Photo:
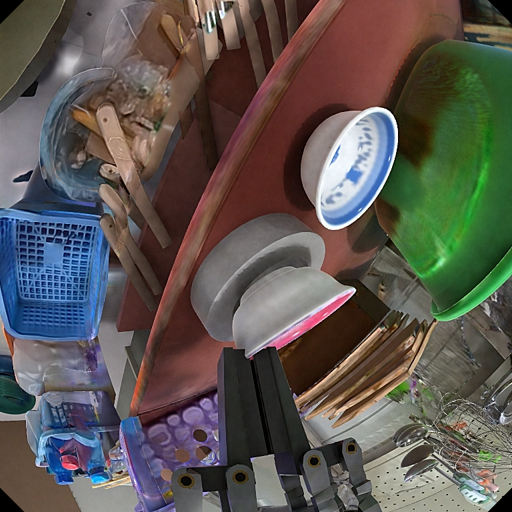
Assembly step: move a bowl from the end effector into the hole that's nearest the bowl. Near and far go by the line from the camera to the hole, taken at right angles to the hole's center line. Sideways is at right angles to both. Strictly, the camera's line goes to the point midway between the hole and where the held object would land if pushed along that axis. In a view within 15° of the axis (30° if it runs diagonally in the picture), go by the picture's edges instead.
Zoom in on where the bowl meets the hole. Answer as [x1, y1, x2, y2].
[150, 140, 360, 350]
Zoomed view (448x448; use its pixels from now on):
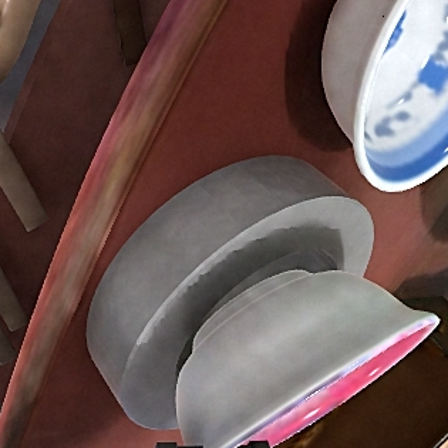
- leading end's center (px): (252, 313)
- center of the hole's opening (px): (261, 329)
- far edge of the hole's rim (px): (285, 354)
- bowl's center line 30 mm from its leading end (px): (306, 395)
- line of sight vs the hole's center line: 66°
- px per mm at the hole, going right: 2.7
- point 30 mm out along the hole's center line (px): (315, 388)
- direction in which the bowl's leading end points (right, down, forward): [-0.50, -0.75, 0.42]
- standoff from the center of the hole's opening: 7.4 mm
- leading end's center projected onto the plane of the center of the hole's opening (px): (238, 297)
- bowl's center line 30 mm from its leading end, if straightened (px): (316, 383)
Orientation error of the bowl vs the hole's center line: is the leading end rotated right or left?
right
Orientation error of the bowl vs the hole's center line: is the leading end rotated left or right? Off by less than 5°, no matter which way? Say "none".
right
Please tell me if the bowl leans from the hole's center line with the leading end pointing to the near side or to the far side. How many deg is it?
near side, 9°
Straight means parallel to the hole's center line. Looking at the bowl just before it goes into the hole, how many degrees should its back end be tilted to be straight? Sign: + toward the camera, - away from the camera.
+9°
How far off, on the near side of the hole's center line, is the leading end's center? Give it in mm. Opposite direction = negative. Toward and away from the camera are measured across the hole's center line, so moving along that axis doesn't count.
30.5
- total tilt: 12°
